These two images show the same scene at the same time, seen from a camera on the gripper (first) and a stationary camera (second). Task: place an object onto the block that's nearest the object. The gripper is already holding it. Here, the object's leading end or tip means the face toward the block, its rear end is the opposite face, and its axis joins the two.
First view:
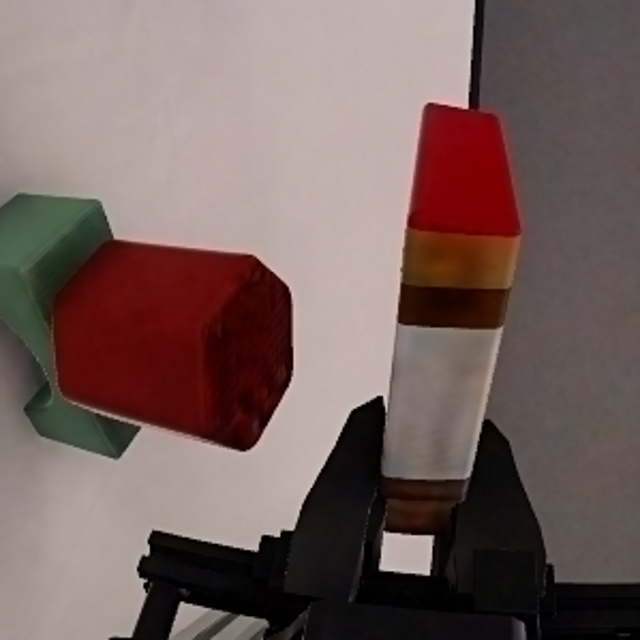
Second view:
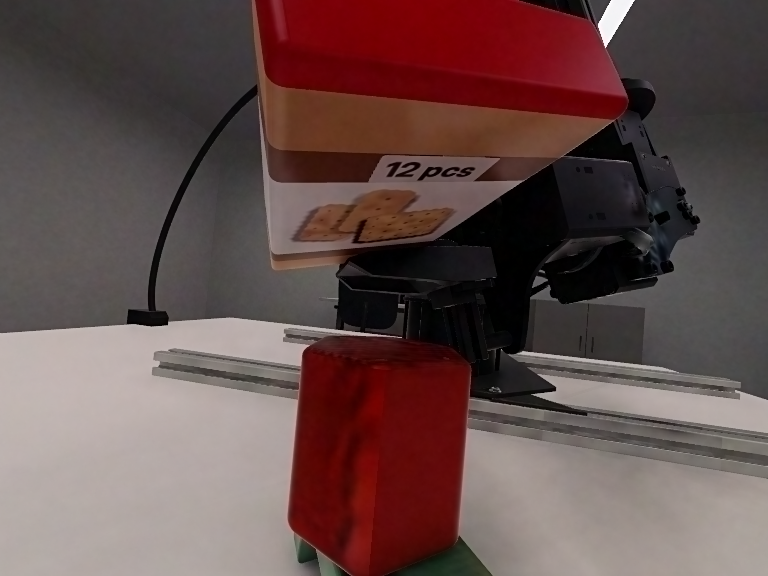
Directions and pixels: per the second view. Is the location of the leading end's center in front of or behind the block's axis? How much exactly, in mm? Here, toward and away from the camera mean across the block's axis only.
In front, 10 mm
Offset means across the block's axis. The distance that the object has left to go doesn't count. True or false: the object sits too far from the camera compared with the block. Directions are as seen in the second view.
False
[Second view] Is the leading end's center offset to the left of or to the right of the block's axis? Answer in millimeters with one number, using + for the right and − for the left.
-3
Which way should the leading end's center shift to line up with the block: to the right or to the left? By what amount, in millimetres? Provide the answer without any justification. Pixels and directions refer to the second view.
Right, 3 mm
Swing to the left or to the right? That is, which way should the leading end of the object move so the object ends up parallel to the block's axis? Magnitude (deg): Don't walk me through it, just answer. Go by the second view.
Left, 15 degrees
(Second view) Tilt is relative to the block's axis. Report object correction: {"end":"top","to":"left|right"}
{"end":"top","to":"right"}
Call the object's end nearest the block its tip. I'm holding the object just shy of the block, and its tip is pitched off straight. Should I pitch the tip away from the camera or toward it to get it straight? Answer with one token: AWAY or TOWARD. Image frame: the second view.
AWAY
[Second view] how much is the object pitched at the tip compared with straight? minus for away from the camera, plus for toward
+6°
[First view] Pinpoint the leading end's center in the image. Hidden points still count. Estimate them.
(396, 321)
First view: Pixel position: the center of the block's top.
(256, 354)
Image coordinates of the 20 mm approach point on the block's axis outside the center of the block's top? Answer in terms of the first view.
(343, 368)
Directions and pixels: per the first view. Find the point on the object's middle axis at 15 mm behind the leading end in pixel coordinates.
(472, 329)
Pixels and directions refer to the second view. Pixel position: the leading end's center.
(385, 223)
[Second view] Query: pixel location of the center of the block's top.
(386, 346)
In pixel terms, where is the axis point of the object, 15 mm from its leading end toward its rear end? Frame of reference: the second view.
(373, 163)
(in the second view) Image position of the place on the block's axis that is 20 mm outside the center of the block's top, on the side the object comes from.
(392, 270)
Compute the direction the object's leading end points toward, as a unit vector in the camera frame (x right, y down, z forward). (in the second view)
[0.18, 0.98, -0.12]
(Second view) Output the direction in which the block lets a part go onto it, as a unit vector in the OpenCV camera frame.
[-0.09, 1.00, -0.03]
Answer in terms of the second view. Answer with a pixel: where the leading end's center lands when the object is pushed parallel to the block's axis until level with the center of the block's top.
(374, 353)
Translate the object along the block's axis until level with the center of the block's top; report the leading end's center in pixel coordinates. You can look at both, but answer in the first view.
(260, 305)
